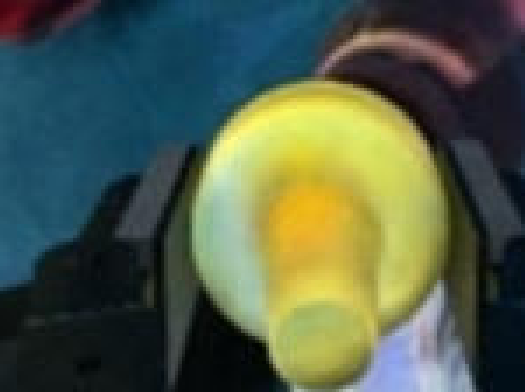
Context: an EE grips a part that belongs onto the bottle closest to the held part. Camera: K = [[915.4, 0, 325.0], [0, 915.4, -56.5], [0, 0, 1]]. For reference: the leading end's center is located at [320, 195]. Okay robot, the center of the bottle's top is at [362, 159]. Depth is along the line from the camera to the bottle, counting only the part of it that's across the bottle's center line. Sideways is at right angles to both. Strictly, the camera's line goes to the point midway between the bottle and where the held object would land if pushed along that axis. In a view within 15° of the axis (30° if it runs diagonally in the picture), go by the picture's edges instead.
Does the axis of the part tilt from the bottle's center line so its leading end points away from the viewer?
Yes
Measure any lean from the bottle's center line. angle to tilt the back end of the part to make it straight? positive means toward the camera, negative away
-19°
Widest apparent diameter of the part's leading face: 238 px
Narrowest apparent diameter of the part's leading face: 225 px
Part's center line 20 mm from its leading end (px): [321, 251]
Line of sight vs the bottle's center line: 31 degrees
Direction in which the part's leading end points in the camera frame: [-0.01, -0.14, 0.99]
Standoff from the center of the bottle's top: 17.6 mm
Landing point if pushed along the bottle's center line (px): [360, 159]
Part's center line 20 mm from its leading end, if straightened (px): [263, 247]
